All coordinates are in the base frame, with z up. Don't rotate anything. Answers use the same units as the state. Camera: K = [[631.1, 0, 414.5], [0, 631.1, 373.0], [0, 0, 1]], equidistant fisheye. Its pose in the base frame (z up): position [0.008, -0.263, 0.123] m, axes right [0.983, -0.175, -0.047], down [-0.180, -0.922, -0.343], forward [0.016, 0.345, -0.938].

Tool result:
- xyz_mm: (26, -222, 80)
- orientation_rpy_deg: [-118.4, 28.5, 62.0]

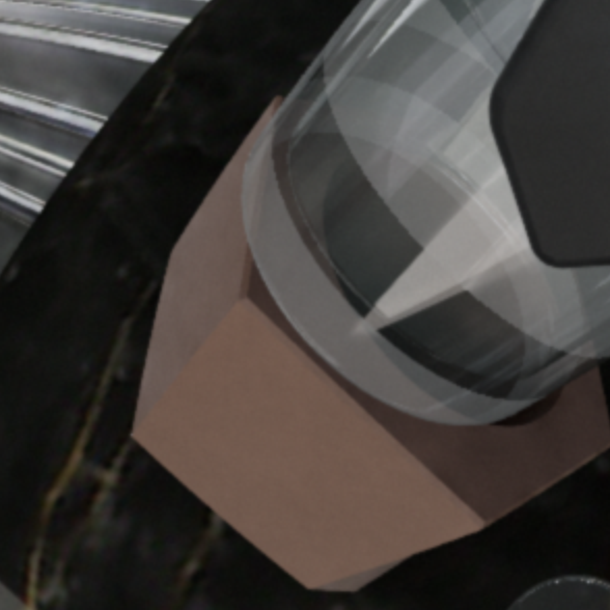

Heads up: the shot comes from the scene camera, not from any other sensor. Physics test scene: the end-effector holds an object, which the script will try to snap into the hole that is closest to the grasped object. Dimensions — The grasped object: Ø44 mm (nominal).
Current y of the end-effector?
-222
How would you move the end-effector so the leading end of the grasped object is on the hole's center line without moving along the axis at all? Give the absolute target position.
(36, -218, 70)
